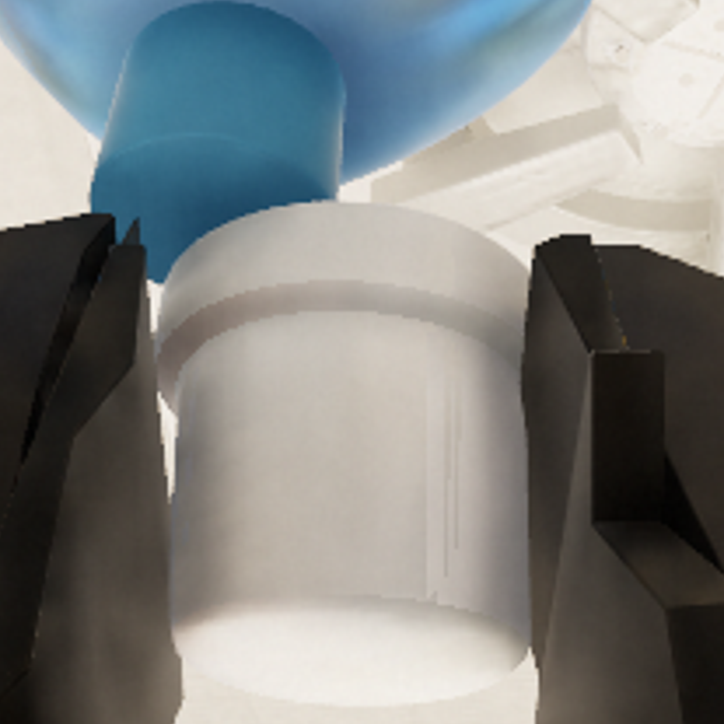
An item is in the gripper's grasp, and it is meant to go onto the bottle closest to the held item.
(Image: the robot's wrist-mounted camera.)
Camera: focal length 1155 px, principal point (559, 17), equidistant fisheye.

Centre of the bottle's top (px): (210, 226)
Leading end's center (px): (354, 320)
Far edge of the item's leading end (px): (339, 414)
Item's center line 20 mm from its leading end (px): (349, 606)
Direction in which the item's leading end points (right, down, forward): [-0.08, -0.65, 0.75]
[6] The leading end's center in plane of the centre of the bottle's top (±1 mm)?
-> Yes
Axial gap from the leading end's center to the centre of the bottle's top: 0.001 m
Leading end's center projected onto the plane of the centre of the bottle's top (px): (354, 313)
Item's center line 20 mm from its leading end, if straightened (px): (350, 603)
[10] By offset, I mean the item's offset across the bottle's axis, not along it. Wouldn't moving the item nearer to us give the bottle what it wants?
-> Yes
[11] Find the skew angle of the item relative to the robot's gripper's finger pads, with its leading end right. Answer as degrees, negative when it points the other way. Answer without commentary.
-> +1
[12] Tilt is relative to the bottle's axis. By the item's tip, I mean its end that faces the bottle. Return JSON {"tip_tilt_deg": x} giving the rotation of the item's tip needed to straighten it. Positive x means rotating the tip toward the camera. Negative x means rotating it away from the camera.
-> {"tip_tilt_deg": -2}
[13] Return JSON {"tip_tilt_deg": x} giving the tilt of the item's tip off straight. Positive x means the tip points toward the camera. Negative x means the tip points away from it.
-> {"tip_tilt_deg": 2}
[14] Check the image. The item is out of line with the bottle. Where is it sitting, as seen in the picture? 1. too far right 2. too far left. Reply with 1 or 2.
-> 1
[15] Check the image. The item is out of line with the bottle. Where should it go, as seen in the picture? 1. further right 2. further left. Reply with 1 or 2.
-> 2
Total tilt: 2°
